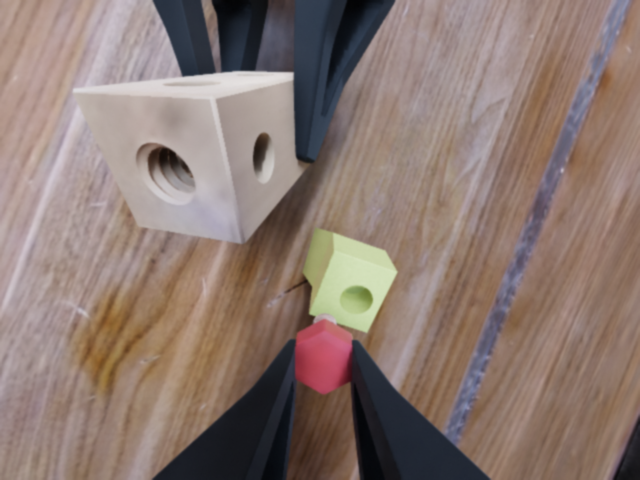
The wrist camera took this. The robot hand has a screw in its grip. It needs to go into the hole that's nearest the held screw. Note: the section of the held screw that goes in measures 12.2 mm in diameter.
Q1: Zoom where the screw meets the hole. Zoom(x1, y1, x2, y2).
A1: zoom(210, 250, 400, 440)
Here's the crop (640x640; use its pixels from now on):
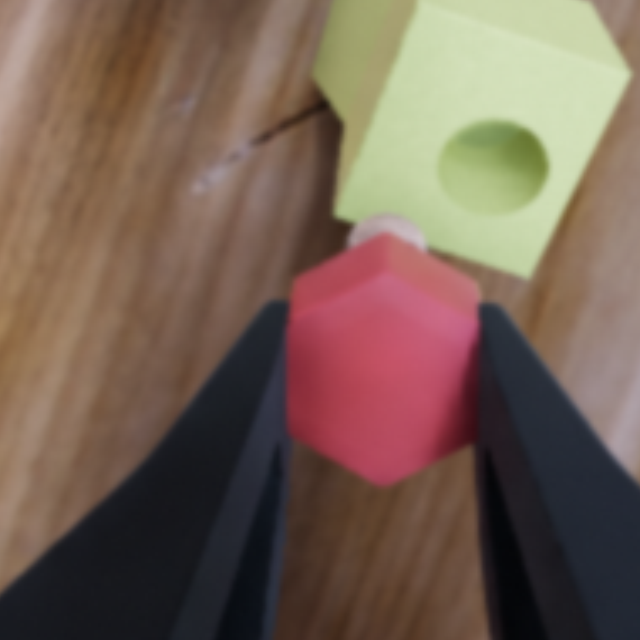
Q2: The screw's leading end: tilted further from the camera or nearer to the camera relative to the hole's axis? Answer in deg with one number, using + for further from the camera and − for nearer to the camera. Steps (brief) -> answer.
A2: If it were straight, the screw would be seen about 37° from end-on
It's seen about 25° from end-on
Its tail end leans 37 - 25 = 12° nearer to the camera, so its leading end points further from the camera
=> 12
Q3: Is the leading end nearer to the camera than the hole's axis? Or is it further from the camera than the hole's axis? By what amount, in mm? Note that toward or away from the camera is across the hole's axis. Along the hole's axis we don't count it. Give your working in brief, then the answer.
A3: Leading end at (386, 249), hole at (493, 168)
Gap along the axis ≈ 4.7 mm
Pushed straight in, it lands at (387, 230)
Its miss has a component of 56.3 px further from the camera
Scale that way ≈ 5.65 px/mm
Offset = 56.3 / 5.65 = 10.0 mm
=> Further, 10.0 mm
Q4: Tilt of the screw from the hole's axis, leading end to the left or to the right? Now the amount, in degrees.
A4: Left, 2°
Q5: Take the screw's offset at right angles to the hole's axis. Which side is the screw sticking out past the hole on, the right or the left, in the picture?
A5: left
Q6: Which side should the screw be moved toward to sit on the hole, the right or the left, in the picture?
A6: right
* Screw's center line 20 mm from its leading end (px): (385, 320)
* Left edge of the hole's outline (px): (437, 171)
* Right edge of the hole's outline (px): (548, 165)
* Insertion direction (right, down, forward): [0.04, -0.32, 0.95]
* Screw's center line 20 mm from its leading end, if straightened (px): (383, 348)
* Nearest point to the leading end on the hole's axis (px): (496, 186)
